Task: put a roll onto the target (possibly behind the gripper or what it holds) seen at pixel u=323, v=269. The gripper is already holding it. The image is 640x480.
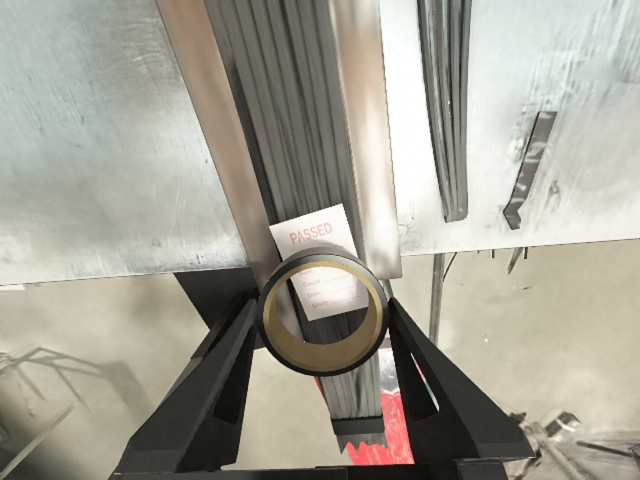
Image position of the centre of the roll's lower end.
[322, 302]

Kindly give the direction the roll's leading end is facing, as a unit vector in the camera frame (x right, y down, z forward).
[-0.01, -0.17, 0.99]

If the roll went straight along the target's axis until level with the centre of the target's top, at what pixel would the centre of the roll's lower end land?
[322, 288]

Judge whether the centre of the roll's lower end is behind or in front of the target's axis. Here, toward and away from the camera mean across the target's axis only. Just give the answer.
Behind

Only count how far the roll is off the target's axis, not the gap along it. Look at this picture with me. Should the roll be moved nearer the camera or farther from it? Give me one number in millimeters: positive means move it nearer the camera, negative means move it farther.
+18 mm

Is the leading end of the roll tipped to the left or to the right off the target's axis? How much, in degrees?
Left, 2°

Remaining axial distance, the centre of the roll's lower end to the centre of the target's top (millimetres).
19 mm

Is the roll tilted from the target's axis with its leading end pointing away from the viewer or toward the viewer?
Away

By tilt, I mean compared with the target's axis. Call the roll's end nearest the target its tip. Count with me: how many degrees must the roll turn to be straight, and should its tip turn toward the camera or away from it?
11 degrees, toward the camera.
